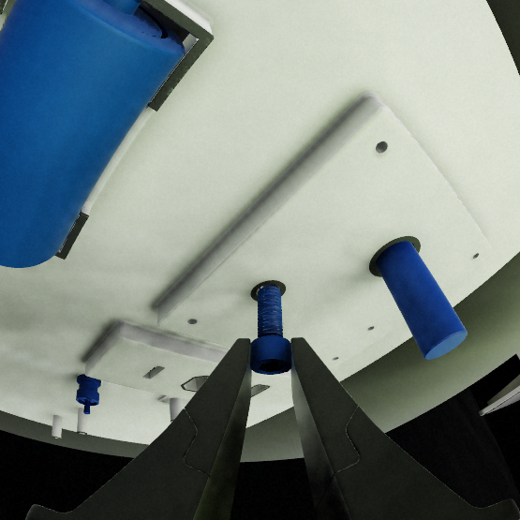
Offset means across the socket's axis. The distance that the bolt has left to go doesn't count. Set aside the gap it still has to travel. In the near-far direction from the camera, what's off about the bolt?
It's too near the camera.
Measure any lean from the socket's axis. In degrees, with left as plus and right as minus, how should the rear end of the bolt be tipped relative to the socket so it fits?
-10°
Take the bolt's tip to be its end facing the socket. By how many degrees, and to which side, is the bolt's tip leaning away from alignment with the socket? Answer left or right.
10 degrees, right
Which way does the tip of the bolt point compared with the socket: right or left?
Right
